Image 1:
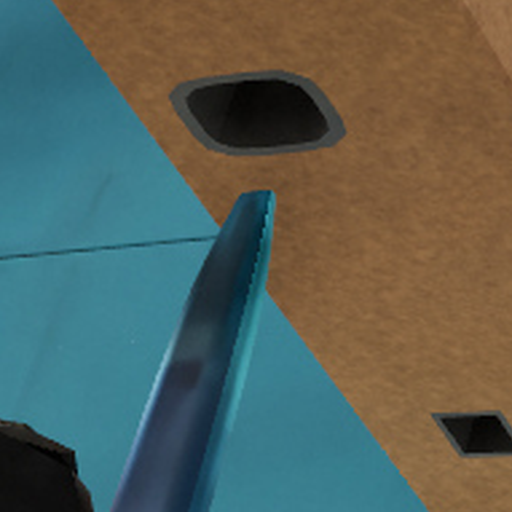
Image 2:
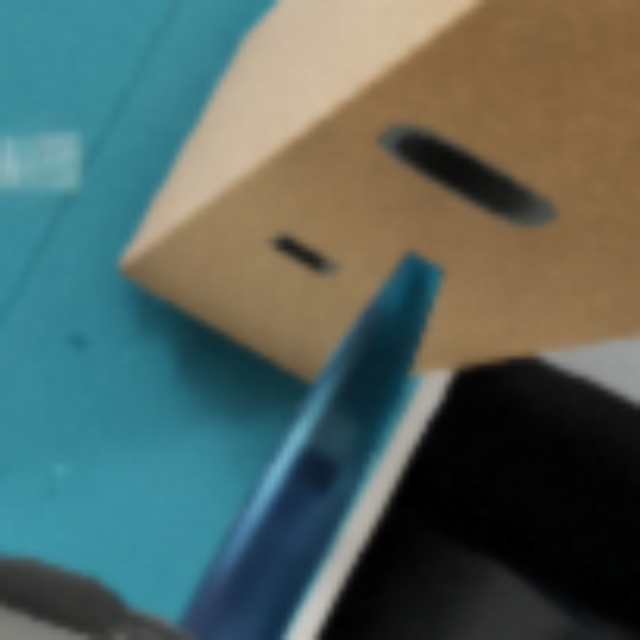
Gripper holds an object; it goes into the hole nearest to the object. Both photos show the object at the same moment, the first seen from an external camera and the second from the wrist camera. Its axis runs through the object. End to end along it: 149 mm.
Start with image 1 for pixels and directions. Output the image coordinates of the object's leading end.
x=258, y=195
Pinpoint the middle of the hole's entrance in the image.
x=256, y=114
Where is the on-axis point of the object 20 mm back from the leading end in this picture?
x=199, y=383
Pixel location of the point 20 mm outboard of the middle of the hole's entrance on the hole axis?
x=194, y=293
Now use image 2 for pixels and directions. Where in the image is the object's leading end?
x=426, y=261
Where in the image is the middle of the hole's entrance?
x=466, y=176
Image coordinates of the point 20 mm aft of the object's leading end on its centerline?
x=316, y=468
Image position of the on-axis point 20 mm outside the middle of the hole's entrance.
x=355, y=384
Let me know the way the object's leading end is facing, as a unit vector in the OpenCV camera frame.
[0.48, -0.87, 0.09]
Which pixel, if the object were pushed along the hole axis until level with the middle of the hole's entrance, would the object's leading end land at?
x=465, y=187
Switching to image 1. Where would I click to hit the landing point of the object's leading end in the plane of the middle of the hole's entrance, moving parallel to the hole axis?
x=279, y=132
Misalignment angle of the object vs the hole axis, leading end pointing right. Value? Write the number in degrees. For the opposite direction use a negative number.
-1
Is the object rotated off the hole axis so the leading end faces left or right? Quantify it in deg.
1° left
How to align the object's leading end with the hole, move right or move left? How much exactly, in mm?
2.4 mm left
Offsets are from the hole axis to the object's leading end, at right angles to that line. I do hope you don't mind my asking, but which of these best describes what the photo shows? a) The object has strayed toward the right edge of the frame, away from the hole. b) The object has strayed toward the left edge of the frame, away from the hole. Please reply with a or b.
a
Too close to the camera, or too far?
Too far.
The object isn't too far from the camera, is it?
Yes, it is.
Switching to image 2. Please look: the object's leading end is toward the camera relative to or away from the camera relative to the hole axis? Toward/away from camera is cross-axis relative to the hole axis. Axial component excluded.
Away
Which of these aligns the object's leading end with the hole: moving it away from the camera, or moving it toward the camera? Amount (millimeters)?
2.8 mm toward
